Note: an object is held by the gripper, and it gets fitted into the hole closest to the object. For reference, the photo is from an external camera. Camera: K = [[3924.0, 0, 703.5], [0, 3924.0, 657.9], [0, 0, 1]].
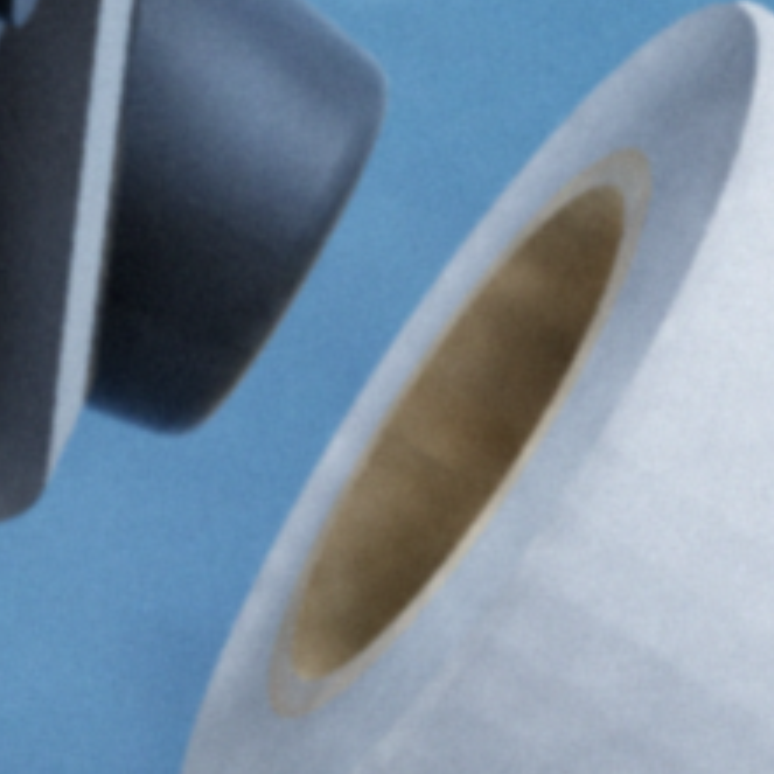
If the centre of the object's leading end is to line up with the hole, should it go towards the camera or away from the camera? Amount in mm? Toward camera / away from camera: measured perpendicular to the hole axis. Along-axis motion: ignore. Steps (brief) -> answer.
Leading end at (291, 261), hole at (454, 430)
Gap along the axis ≈ 10.6 mm
Pushed straight in, it lands at (473, 379)
Its miss has a component of 11.6 px away from the camera
Scale that way ≈ 4.51 px/mm
Offset = 11.6 / 4.51 = 2.6 mm
Answer: 2.6 mm towards
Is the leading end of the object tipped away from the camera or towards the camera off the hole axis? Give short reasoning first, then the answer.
Leading end at (291, 261)
10 mm back along its center line: (107, 155)
If it were straight, that would be at (113, 146)
The difference has a component of 1.1 px away from the camera
At about 2.38 px/mm, that's 1.1 / 2.38 = 0.5 mm
Its back end leans asin(0.5 / 10) = 3° that way, so its leading end points towards the camera
Answer: Towards
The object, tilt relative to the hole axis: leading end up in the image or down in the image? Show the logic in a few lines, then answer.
Leading end at (291, 261)
10 mm back along its center line: (107, 155)
If it were straight, that would be at (113, 146)
The difference has a component of 10.4 px down in the image
At about 21.22 px/mm, that's 10.4 / 21.22 = 0.5 mm
Its back end leans asin(0.5 / 10) = 3° that way, so its leading end points up in the image
Answer: Up
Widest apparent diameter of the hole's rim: 583 px
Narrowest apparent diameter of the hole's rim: 128 px
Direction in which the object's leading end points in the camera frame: [0.84, 0.48, 0.25]
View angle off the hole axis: 77 degrees
